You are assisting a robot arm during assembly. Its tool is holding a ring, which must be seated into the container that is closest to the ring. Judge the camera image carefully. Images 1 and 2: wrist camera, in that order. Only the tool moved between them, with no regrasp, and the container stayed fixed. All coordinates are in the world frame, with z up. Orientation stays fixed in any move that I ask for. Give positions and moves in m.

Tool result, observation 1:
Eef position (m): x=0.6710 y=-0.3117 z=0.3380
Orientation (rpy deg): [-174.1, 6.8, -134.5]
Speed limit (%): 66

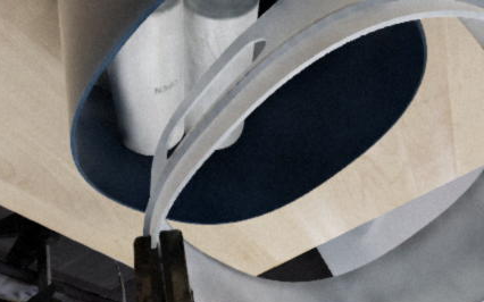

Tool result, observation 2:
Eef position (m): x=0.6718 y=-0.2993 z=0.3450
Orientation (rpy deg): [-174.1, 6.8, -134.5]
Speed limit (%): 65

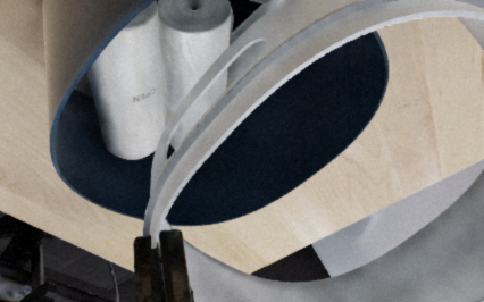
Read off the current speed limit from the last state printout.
65%

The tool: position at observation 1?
x=0.6710 y=-0.3117 z=0.3380
